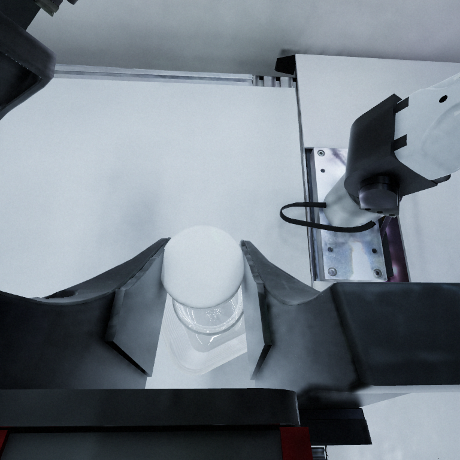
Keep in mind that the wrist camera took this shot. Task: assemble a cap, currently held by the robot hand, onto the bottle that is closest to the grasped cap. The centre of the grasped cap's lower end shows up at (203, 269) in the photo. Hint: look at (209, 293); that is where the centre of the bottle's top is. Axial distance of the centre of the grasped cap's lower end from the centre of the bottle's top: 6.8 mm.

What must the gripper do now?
Shift the cap 3 mm to the right and 11 mm toward the bottom of the picture. Then slide it straight on.

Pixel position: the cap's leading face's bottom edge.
(202, 311)

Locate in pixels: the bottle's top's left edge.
(174, 293)

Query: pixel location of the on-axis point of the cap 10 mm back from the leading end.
(202, 265)

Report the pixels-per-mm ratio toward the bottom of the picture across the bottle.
2.0

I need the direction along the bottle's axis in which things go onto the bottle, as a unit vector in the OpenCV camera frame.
[-0.05, 0.32, 0.95]

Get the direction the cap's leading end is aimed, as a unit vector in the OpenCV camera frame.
[-0.04, 0.34, 0.94]

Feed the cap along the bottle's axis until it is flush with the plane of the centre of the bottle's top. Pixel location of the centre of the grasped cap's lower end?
(204, 272)

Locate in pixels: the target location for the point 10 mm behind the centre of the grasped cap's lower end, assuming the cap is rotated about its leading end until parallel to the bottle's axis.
(202, 265)
